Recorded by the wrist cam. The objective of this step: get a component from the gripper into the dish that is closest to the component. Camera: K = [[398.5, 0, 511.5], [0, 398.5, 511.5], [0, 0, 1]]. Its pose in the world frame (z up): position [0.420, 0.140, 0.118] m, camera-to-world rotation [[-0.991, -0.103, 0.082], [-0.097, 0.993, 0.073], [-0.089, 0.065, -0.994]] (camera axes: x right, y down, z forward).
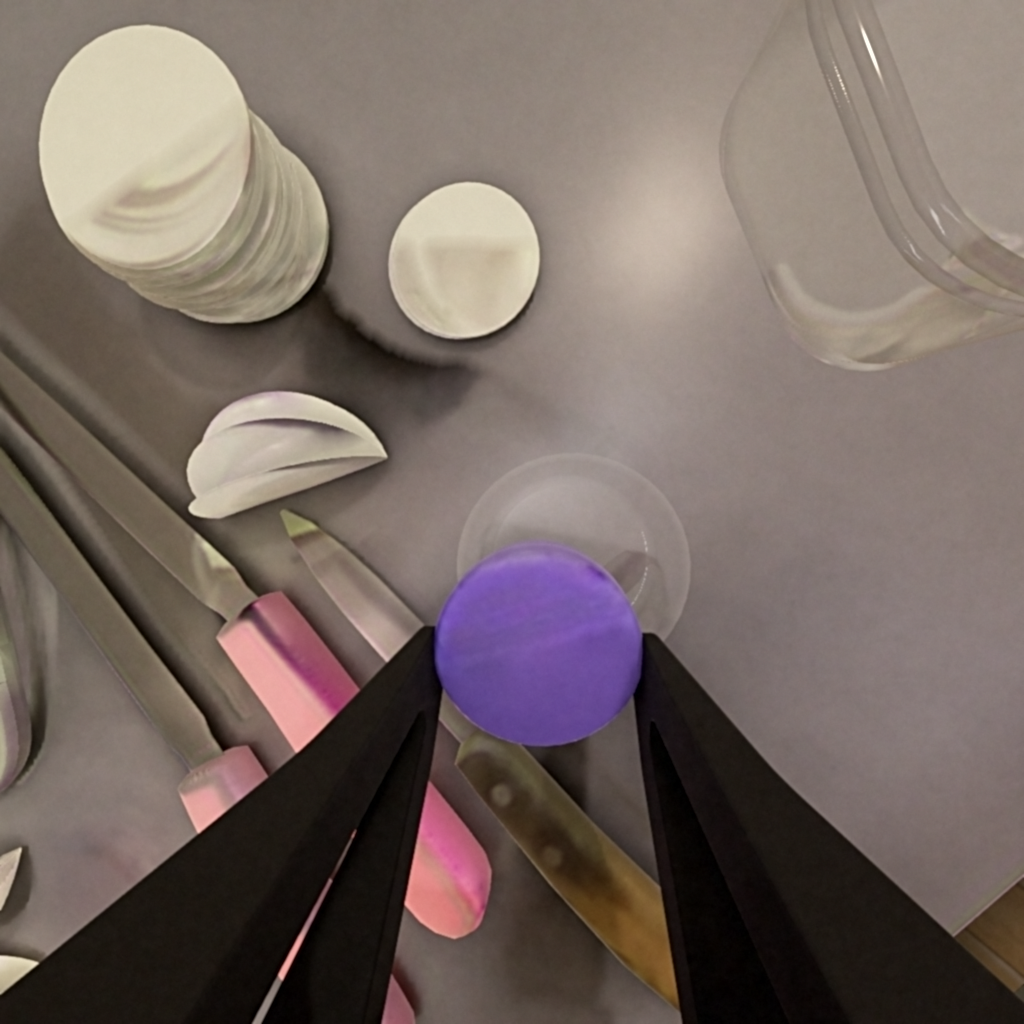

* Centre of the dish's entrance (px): (570, 569)
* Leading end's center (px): (537, 616)
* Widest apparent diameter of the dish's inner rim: 220 px
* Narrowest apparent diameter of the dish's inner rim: 213 px
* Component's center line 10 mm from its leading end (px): (537, 635)
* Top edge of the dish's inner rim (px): (571, 459)
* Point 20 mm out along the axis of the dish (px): (576, 589)
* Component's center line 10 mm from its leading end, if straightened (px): (536, 632)
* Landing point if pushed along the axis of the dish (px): (538, 603)
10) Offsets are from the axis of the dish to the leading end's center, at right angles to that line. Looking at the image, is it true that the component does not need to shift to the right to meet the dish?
No
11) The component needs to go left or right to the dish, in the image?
Right
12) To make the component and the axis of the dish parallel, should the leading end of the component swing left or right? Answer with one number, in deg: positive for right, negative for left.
0
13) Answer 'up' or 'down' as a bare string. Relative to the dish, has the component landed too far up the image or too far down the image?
down
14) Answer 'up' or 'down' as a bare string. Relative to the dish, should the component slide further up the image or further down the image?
up
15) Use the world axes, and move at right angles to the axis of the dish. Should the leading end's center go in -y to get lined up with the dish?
Yes
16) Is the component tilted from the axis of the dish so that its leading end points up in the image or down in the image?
Up
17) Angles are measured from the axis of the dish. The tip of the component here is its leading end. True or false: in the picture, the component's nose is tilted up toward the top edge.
True
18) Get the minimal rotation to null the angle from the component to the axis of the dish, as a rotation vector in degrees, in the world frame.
[5, 1, 0]
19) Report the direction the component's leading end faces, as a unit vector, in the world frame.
[0.01, -0.08, -1.00]
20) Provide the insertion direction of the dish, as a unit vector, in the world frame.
[0.00, 0.00, -1.00]
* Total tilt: 5°
